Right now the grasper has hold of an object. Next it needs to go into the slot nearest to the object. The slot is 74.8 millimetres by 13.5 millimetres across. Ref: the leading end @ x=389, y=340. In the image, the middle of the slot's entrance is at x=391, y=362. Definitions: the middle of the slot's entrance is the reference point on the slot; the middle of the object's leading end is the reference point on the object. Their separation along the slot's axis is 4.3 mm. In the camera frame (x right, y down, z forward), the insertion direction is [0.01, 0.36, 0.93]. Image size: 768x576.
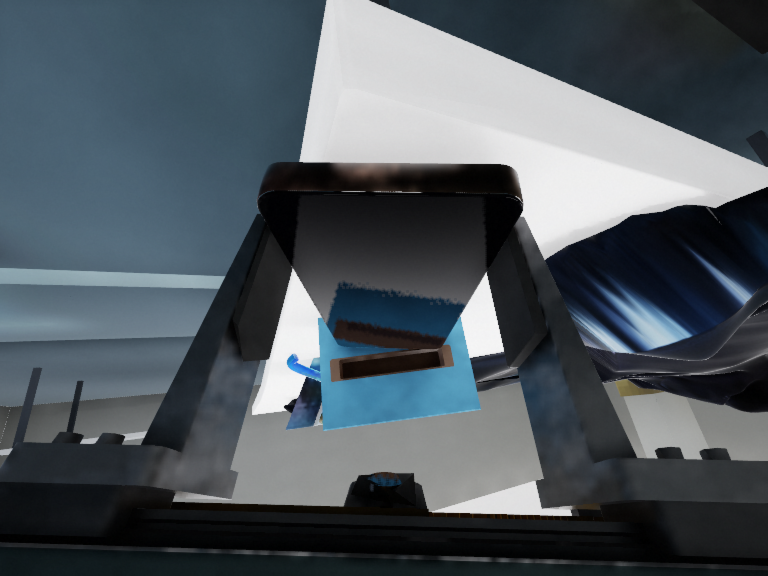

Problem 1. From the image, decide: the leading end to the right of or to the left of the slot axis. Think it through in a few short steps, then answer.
Leading end at x=389, y=340, slot at x=391, y=362
Gap along the axis ≈ 4.3 mm
Pushed straight in, it lands at x=389, y=341
Its miss has a component of 2.0 px to the left
Scale that way ≈ 1.38 px/mm
Offset = 2.0 / 1.38 = 1.4 mm
=> Left
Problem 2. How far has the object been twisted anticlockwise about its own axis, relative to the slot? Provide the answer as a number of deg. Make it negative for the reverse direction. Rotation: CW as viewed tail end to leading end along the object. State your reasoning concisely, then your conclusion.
Across its leading end, its midline runs from x=343, y=339 to x=436, y=341
Matched to the slot, that would run from x=343, y=346 to x=435, y=334
So it's rolled about 9° clockwise
=> -9
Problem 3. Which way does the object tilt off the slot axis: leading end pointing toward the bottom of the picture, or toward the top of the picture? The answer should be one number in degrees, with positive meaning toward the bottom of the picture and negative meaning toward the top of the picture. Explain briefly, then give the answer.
Leading end at x=389, y=340
50 mm back along its center line: x=389, y=317
If it were straight, that would be at x=390, y=322
The difference has a component of 5.4 px toward the top of the picture
At about 1.69 px/mm, that's 5.4 / 1.69 = 3.2 mm
Its tail end leans asin(3.2 / 50) = 4° that way, so its leading end points toward the bottom of the picture
=> 4
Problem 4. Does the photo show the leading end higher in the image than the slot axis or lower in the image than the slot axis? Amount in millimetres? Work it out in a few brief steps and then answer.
Leading end at x=389, y=340, slot at x=391, y=362
Gap along the axis ≈ 4.3 mm
Pushed straight in, it lands at x=389, y=341
Its miss has a component of 21.1 px toward the top of the picture
Scale that way ≈ 1.39 px/mm
Offset = 21.1 / 1.39 = 15.2 mm
=> 15.2 mm higher
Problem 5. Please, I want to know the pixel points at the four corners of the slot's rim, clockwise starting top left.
x=338, y=359, x=441, y=346, x=445, y=365, x=340, y=379
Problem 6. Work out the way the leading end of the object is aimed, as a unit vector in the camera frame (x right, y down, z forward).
[0.02, 0.42, 0.91]
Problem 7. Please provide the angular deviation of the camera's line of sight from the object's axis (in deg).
15
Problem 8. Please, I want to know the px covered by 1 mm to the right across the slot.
1.4
